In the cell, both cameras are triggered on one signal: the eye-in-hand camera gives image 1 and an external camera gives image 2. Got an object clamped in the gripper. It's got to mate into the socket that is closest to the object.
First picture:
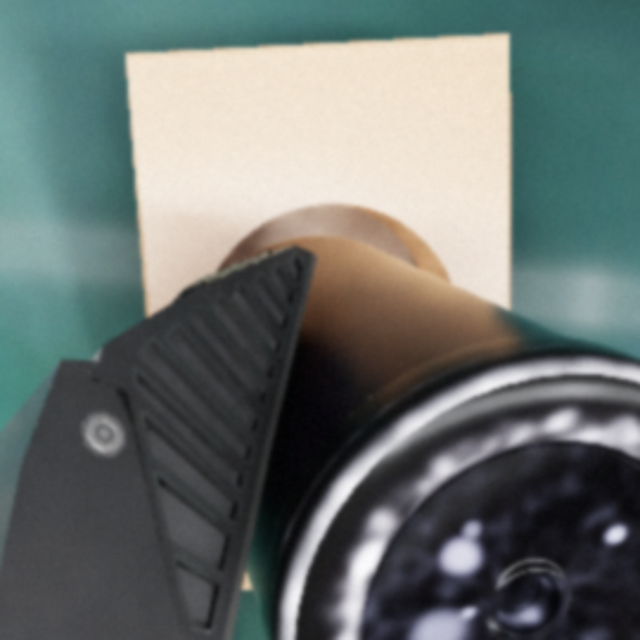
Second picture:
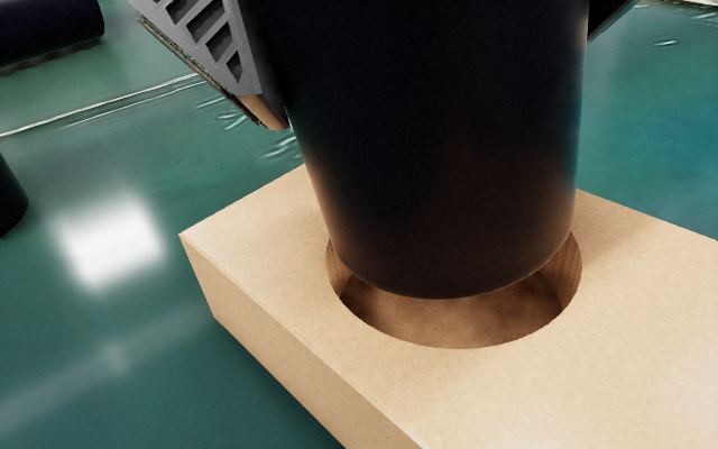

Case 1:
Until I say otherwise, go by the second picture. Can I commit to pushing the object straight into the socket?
No. Swing the object's tail end 7.0 degrees right, pivoting on its leading end. Shift the object 1 mm right and 8 mm towards the camera. Then guide it straight in.

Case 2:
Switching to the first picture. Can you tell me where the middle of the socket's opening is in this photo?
(330, 337)

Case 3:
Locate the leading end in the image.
(311, 366)

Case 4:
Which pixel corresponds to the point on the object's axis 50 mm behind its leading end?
(390, 452)

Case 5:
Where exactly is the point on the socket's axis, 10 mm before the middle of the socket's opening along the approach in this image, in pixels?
(339, 346)

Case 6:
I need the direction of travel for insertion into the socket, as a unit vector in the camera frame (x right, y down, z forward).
[-0.08, -0.17, 0.98]

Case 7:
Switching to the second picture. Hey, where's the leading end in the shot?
(445, 211)

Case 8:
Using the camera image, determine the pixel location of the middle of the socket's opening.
(448, 246)

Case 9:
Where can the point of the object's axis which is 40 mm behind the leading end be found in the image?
(424, 62)

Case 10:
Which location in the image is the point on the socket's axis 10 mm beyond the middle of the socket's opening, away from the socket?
(448, 215)

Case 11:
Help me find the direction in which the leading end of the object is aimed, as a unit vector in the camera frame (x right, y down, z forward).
[0.22, 0.76, 0.61]

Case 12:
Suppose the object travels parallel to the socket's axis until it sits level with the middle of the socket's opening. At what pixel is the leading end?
(445, 226)

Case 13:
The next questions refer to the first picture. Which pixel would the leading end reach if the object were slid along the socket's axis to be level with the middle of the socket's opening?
(307, 362)

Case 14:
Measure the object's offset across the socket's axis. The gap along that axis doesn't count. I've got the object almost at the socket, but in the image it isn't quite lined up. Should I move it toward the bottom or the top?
top

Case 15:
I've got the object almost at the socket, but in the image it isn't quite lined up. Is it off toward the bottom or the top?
bottom
